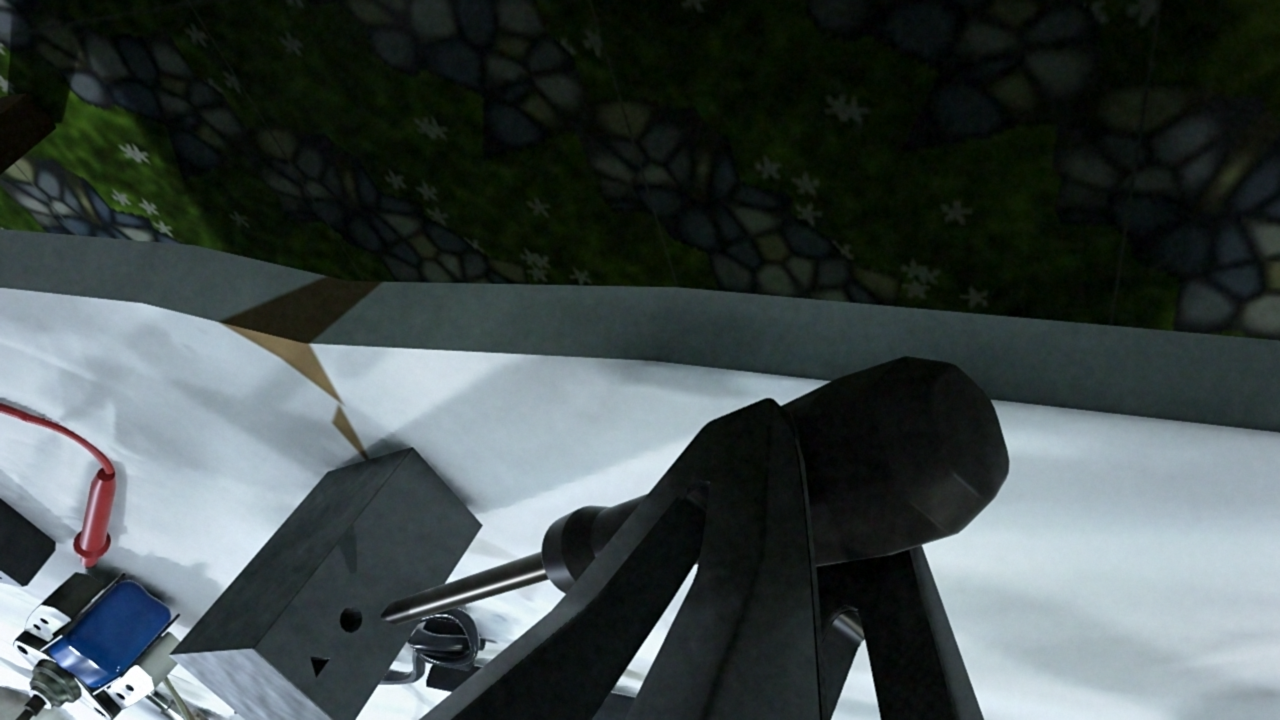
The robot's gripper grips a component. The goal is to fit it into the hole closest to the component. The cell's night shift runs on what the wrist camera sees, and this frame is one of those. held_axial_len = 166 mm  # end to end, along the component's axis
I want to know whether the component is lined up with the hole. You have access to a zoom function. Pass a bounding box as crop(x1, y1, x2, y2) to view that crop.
crop(310, 550, 470, 710)
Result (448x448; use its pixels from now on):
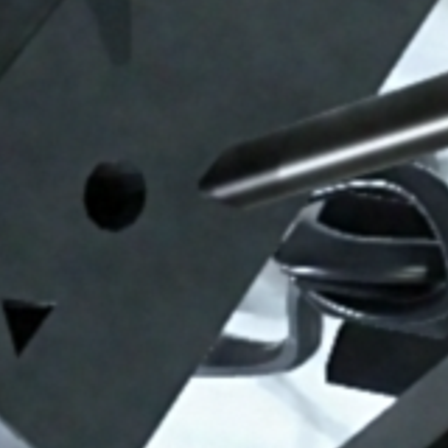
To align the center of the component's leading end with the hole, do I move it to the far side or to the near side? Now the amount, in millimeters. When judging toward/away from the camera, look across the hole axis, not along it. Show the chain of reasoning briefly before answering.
Leading end at (207, 186), hole at (115, 194)
Gap along the axis ≈ 11.0 mm
Pushed straight in, it lands at (137, 193)
Its miss has a component of 22.8 px to the far side
Scale that way ≈ 9.66 px/mm
Offset = 22.8 / 9.66 = 2.4 mm
Answer: Near side, 2.4 mm
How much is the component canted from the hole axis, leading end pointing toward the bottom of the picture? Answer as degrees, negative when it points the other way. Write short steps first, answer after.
Leading end at (207, 186)
30 mm back along its center line: (372, 133)
If it were straight, that would be at (420, 164)
The difference has a component of 35.8 px toward the top of the picture
At about 12.6 px/mm, that's 35.8 / 12.6 = 2.8 mm
Its rear end leans asin(2.8 / 30) = 5° that way, so its leading end points toward the bottom of the picture
Answer: 5
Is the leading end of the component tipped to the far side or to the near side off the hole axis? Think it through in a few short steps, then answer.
Leading end at (207, 186)
30 mm back along its center line: (372, 133)
If it were straight, that would be at (420, 164)
The difference has a component of 43.5 px to the near side
At about 9.85 px/mm, that's 43.5 / 9.85 = 4.4 mm
Its rear end leans asin(4.4 / 30) = 8° that way, so its leading end points to the far side
Answer: Far side
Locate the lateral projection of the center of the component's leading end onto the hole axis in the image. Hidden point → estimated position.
(185, 187)
